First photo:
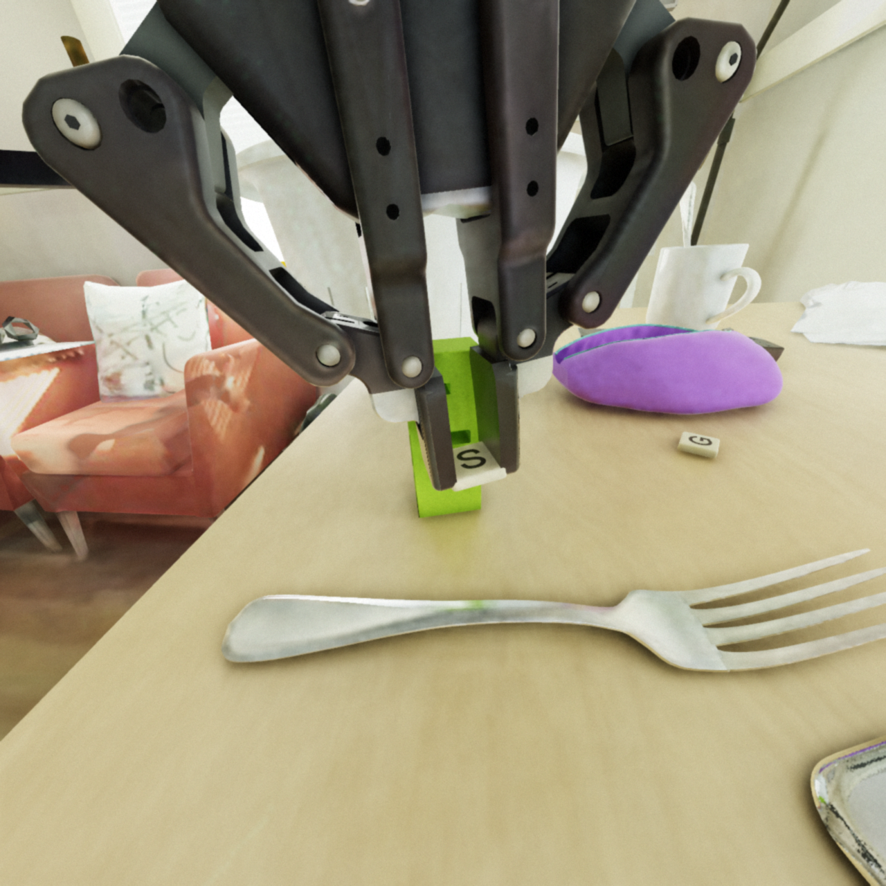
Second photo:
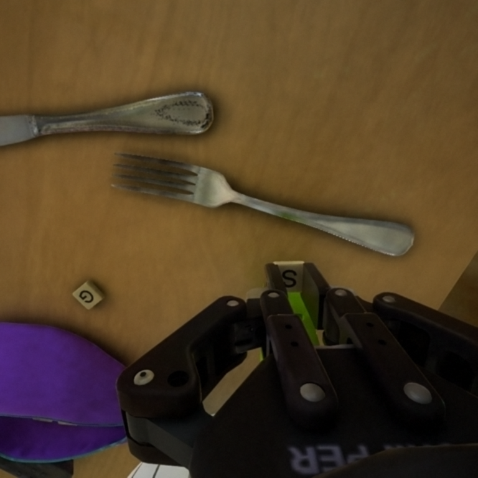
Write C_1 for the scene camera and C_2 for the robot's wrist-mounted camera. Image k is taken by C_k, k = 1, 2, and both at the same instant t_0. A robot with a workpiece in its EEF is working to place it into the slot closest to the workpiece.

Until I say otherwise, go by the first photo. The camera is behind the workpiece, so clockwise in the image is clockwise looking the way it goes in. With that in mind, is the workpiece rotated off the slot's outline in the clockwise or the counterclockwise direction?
It's rotated off in the counterclockwise direction.
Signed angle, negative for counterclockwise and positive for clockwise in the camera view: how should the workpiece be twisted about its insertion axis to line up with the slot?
6°
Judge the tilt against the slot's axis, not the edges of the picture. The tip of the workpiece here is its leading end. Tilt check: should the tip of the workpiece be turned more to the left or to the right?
right
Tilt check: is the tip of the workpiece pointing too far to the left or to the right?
left
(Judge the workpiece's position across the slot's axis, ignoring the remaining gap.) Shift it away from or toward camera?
Away
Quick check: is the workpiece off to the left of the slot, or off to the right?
It's off to the right.
